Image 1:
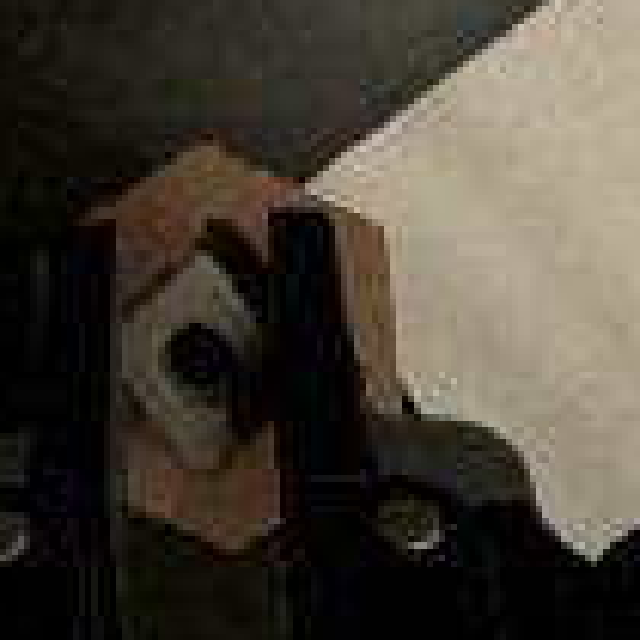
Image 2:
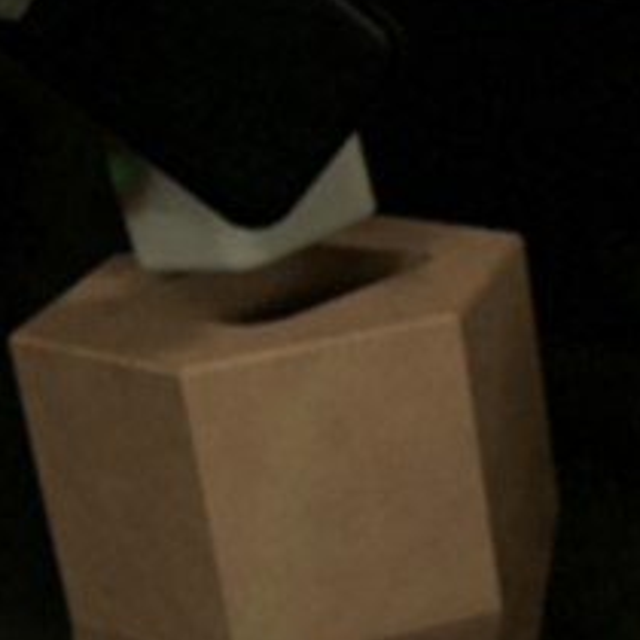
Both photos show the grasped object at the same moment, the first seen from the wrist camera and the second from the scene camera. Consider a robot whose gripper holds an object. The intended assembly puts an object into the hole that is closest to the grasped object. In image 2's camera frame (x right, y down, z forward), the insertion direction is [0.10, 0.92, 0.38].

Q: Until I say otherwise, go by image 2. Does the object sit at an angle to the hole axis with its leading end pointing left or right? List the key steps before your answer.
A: Leading end at [260, 243]
10 mm back along its center line: [230, 135]
If it were straight, that would be at [240, 134]
The difference has a component of 9.7 px left
At about 11.51 px/mm, that's 9.7 / 11.51 = 0.8 mm
Its tail end leans asin(0.8 / 10) = 5° that way, so its leading end points right
So: Right

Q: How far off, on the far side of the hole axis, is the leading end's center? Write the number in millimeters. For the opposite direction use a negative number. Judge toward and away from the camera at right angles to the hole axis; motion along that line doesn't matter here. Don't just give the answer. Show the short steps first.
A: Leading end at [260, 243], hole at [273, 282]
Gap along the axis ≈ 3.2 mm
Pushed straight in, it lands at [266, 277]
Its miss has a component of 5.7 px to the far side
Scale that way ≈ 2.97 px/mm
Offset = 5.7 / 2.97 = 1.9 mm
So: 1.9

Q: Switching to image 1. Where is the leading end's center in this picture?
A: [199, 349]

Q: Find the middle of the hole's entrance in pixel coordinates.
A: [216, 345]

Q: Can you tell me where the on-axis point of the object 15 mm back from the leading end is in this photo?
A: [197, 364]

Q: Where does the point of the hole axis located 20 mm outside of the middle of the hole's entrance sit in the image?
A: [221, 347]

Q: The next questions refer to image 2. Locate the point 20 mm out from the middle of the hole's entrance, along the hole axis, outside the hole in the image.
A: [234, 60]

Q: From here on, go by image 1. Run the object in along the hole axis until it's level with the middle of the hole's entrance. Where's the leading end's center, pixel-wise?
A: [198, 349]

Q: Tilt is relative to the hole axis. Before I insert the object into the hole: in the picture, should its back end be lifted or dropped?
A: Lifted

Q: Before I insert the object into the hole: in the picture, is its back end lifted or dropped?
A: Dropped
